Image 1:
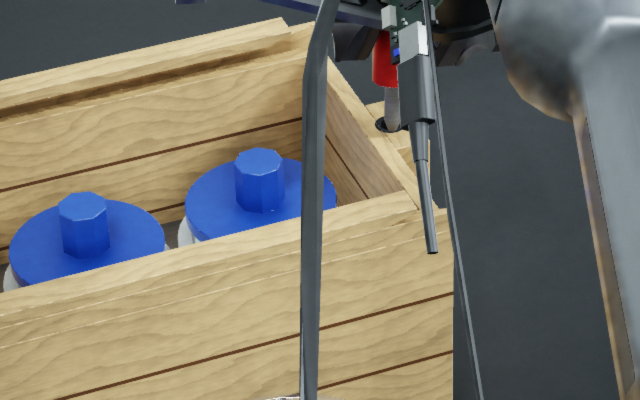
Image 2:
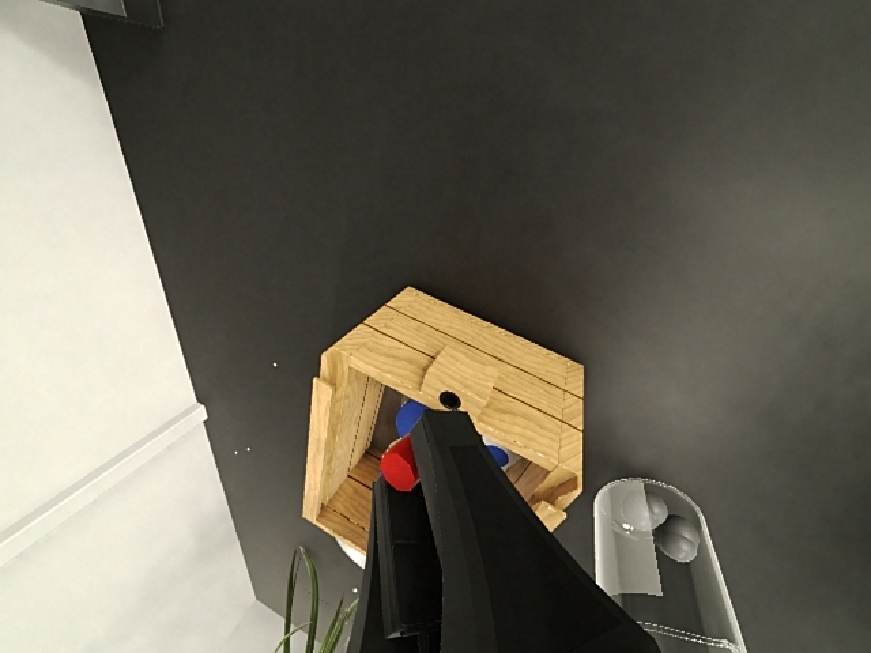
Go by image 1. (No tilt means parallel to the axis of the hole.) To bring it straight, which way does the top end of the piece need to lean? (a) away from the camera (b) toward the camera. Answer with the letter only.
b
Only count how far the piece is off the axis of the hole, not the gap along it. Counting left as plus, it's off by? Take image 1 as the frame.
-0.7 mm
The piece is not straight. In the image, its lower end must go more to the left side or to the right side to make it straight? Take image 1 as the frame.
right
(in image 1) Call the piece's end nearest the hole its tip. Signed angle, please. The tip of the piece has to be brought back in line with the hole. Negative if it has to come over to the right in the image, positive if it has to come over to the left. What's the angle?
-2°
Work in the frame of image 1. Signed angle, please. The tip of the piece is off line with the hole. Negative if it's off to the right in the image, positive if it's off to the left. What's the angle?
2°
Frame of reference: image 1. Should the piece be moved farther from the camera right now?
Yes
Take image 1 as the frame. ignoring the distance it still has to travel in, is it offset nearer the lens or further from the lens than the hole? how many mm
nearer the lens, 6.6 mm
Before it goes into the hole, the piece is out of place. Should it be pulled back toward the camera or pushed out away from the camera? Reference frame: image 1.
Pushed out
